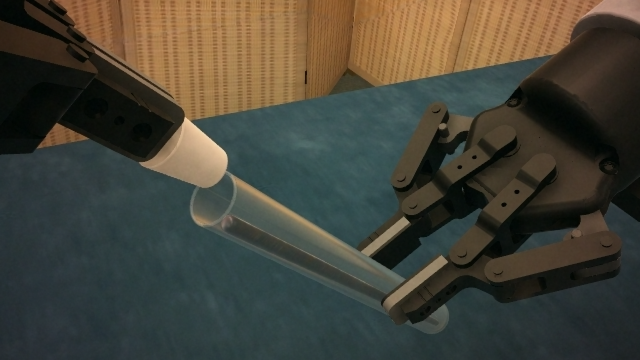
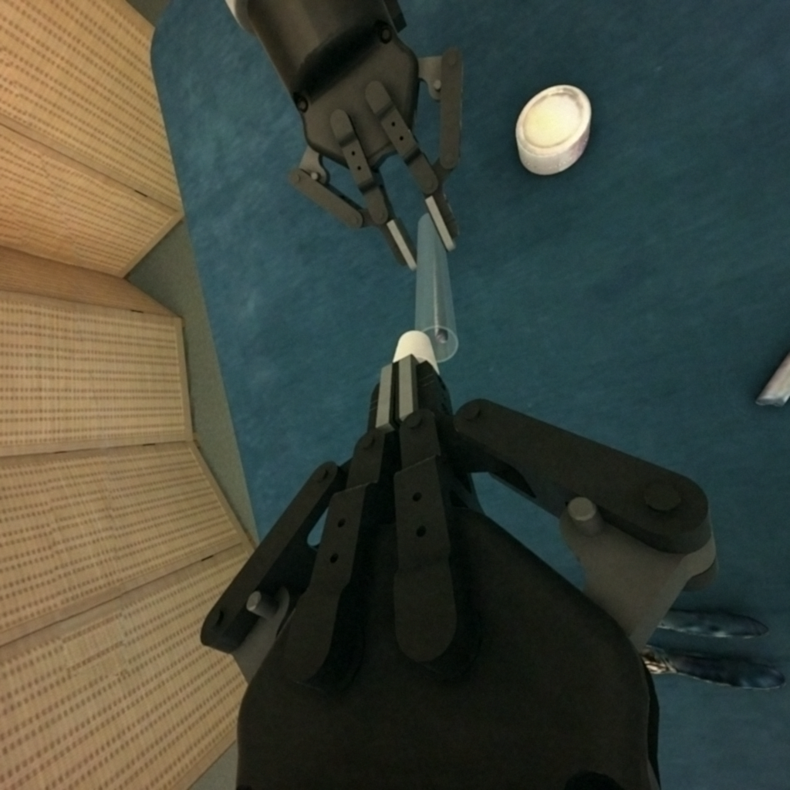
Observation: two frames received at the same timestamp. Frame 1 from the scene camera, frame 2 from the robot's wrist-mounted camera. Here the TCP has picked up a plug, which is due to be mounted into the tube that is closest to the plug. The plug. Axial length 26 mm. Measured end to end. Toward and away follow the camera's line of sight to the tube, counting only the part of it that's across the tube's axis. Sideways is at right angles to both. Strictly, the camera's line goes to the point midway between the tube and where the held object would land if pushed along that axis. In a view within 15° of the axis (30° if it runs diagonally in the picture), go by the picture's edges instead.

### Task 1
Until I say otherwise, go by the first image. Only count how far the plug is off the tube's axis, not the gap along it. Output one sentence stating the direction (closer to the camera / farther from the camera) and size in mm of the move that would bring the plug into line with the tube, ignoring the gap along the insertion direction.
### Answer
Move it 5.9 mm closer to the camera.
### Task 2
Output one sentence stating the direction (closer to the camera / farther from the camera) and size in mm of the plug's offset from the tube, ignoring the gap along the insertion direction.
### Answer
The plug is 5.9 mm farther from the camera.
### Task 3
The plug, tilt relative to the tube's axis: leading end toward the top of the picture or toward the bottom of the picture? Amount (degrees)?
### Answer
up, 0.7°
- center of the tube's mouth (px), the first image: (212, 197)
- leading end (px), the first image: (212, 168)
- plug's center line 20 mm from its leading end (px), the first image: (171, 144)
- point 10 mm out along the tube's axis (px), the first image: (192, 186)
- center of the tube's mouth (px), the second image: (436, 345)
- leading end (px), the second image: (414, 344)
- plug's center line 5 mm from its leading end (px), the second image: (414, 349)
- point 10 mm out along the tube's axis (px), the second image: (436, 357)
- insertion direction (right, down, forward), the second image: [0.06, -0.64, 0.77]
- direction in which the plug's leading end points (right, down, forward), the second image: [0.04, -0.64, 0.76]
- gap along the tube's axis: 1.7 mm
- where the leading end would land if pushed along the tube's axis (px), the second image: (414, 342)
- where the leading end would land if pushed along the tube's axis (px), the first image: (215, 170)
